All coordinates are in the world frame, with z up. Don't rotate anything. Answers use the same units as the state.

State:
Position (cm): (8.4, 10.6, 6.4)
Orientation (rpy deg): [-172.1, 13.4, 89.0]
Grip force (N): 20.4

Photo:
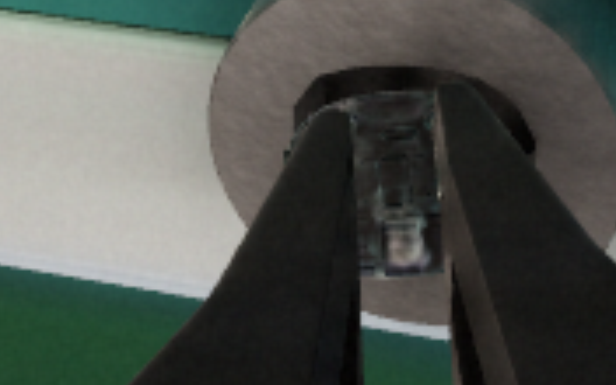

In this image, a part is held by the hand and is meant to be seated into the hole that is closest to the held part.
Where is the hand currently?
(8.4, 10.6, 6.4)
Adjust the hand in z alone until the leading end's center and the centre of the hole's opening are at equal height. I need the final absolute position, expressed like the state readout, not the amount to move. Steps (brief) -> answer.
Now at (8.4, 10.6, 6.4)
Move by (0.0, 0.0, -0.4)
x: 8.4 + 0.0 = 8.4
y: 10.6 + 0.0 = 10.6
z: 6.4 - 0.4 = 6.0
Final answer: (8.4, 10.6, 6.0)
